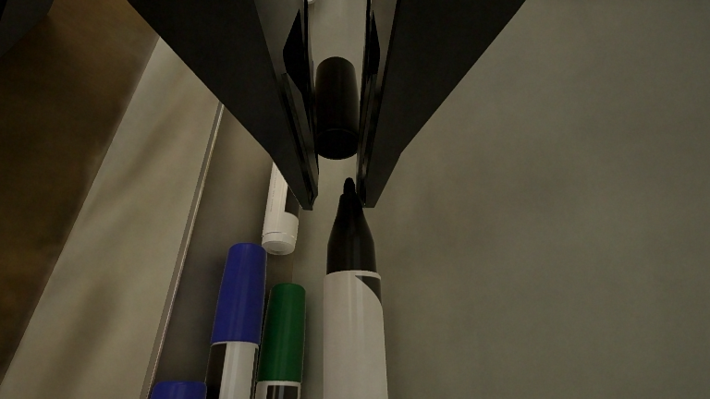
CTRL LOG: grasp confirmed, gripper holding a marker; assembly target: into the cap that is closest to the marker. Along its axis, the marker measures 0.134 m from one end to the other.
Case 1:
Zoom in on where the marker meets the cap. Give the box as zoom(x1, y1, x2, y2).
zoom(250, 90, 440, 280)
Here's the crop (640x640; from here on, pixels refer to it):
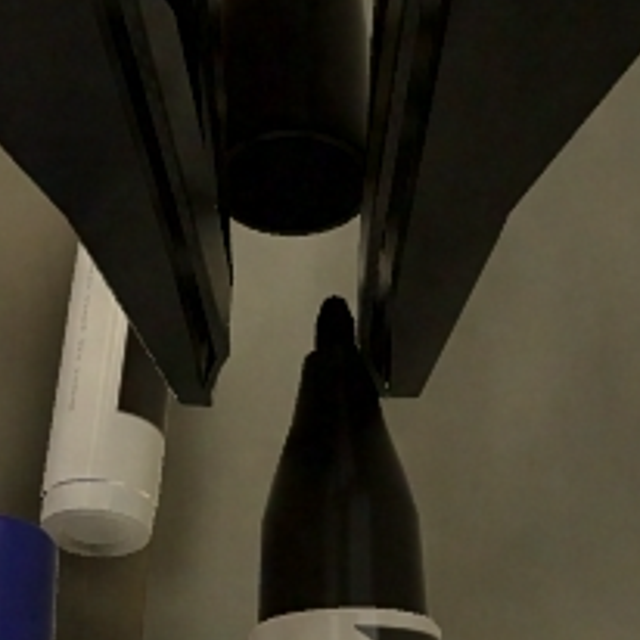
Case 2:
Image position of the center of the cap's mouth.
(292, 185)
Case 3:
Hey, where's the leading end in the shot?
(334, 294)
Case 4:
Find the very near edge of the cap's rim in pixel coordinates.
(291, 135)
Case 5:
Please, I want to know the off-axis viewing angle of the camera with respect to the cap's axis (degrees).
49 degrees
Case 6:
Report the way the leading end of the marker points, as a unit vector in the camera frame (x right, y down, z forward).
[-0.03, -0.91, 0.42]
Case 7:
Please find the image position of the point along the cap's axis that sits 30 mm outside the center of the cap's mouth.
(291, 434)
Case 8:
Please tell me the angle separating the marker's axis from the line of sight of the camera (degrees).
62 degrees
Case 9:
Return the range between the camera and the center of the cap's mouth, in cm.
12.9 cm
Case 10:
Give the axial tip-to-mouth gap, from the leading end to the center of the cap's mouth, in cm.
1.2 cm
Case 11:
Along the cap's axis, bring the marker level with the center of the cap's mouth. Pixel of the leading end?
(332, 203)
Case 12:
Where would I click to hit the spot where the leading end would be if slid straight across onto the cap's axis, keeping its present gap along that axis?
(292, 276)
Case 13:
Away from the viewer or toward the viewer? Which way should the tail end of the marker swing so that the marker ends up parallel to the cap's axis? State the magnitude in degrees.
Toward, 7 degrees
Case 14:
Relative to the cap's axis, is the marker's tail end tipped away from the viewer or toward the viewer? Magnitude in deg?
Away, 7 degrees
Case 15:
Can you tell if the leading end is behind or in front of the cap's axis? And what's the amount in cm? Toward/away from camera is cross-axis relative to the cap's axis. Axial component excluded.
Behind, 0.3 cm
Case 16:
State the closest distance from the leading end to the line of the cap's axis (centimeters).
0.5 cm
